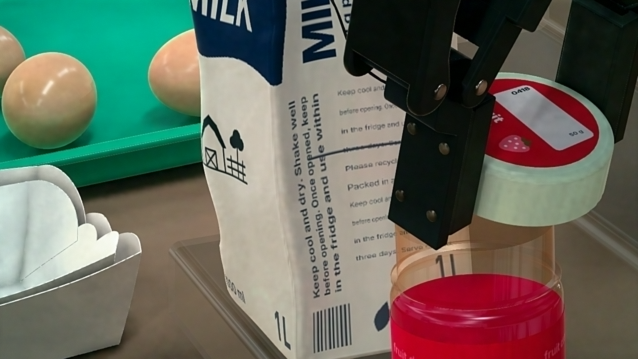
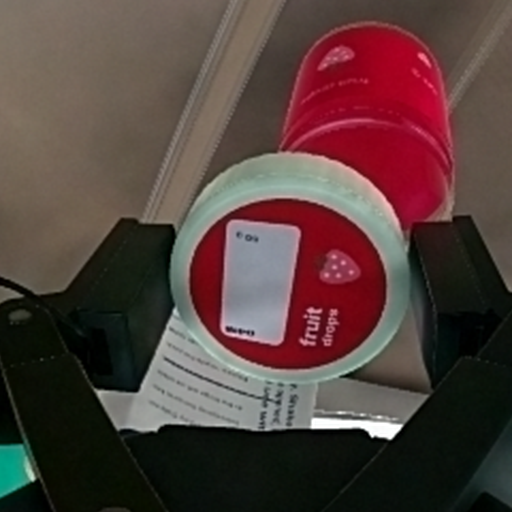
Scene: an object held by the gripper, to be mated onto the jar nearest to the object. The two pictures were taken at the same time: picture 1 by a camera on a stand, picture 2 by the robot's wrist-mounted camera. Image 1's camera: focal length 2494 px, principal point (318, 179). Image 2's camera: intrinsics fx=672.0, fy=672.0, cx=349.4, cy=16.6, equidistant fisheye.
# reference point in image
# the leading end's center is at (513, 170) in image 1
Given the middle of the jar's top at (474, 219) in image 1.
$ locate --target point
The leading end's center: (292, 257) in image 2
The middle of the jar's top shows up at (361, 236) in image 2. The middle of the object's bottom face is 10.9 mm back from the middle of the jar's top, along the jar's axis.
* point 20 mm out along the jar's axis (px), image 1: (471, 156)
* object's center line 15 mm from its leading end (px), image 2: (289, 284)
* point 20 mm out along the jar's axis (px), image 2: (358, 291)
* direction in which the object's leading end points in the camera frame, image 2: [-0.02, -0.09, 1.00]
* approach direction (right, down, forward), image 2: [0.04, -0.40, 0.92]
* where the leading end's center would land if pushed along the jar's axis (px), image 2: (297, 228)
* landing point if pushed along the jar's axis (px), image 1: (514, 204)
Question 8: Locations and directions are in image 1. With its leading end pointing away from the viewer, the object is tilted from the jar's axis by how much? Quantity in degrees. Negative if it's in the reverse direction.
15
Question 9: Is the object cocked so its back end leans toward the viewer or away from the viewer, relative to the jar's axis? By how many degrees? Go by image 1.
toward, 15°
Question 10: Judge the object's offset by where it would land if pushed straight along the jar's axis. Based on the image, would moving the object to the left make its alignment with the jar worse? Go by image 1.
No
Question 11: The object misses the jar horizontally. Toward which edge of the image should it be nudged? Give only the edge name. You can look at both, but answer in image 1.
left
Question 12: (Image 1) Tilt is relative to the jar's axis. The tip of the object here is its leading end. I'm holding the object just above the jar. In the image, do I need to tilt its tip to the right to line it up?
Yes
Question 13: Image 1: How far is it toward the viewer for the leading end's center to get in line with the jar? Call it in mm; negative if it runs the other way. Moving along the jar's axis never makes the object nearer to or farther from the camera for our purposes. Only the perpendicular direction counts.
11.2
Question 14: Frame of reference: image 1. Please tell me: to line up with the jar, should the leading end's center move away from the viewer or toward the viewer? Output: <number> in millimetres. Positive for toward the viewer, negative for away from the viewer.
11.2
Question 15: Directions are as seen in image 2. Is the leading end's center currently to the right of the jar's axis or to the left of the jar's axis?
left
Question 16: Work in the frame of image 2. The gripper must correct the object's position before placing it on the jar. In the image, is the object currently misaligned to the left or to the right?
To the left
